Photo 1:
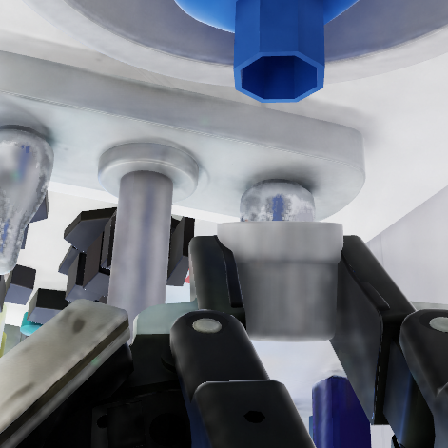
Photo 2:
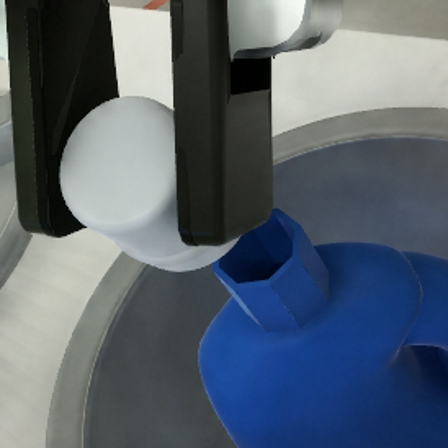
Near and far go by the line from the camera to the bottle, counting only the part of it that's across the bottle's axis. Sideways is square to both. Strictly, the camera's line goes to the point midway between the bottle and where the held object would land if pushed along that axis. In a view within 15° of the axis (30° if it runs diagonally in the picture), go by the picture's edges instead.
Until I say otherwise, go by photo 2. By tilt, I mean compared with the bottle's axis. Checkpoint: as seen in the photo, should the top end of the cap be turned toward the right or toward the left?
right
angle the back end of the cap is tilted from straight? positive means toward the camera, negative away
+18.8°
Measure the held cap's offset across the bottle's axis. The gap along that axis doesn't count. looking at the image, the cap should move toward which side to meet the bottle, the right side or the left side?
the right side
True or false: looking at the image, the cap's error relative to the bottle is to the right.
False
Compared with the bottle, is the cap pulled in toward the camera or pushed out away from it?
Pulled in
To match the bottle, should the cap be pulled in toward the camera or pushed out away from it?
Pushed out
